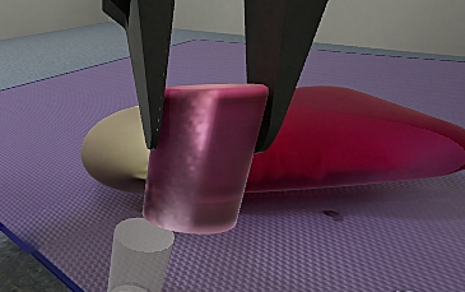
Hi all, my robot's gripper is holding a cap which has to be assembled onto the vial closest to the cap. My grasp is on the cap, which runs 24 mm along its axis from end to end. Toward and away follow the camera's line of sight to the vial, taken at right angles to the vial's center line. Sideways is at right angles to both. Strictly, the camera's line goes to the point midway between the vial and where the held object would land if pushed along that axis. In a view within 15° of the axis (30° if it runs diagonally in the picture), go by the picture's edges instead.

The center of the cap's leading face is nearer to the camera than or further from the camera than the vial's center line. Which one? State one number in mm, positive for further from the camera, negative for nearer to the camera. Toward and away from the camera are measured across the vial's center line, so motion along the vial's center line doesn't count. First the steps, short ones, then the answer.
Lower end at (186, 216), vial at (143, 233)
Gap along the axis ≈ 6.2 mm
Pushed straight on, it lands at (180, 241)
Its miss has a component of 1.0 px nearer to the camera
Scale that way ≈ 2.77 px/mm
Offset = 1.0 / 2.77 = 0.4 mm
Answer: -0.4

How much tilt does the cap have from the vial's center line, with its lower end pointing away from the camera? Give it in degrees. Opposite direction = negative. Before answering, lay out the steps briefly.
If it were straight, the cap would be seen about 57° from end-on
It's seen about 70° from end-on
Its top leans 70 - 57 = 13° further from the camera, so its lower end points nearer to the camera
Answer: -13

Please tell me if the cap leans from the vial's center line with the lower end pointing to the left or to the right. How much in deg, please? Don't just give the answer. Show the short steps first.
Lower end at (186, 216)
20 mm back along its center line: (206, 108)
If it were straight, that would be at (214, 114)
The difference has a component of 7.9 px to the left
At about 6.65 px/mm, that's 7.9 / 6.65 = 1.2 mm
Its top leans asin(1.2 / 20) = 3° that way, so its lower end points to the right
Answer: Right, 3°

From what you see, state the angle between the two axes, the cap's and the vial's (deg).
13°
